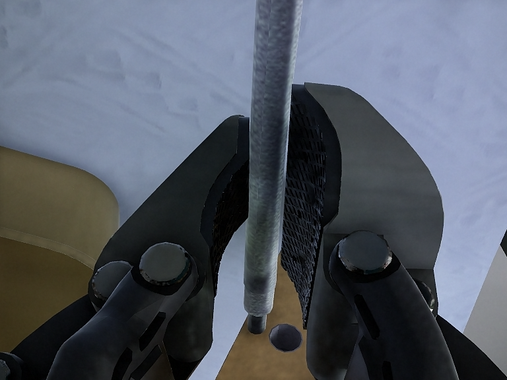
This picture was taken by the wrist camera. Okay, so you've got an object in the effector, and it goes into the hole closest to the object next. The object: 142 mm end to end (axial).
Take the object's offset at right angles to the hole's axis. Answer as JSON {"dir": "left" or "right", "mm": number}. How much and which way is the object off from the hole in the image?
{"dir": "left", "mm": 9.9}
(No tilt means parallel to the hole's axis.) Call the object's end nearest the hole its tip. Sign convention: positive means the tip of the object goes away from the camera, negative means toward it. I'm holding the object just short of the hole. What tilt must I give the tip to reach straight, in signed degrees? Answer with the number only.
2.7
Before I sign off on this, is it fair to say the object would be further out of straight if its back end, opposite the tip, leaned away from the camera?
Yes
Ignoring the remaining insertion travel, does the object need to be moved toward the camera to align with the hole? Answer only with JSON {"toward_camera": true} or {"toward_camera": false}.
{"toward_camera": true}
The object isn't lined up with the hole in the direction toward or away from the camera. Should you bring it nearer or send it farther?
Nearer
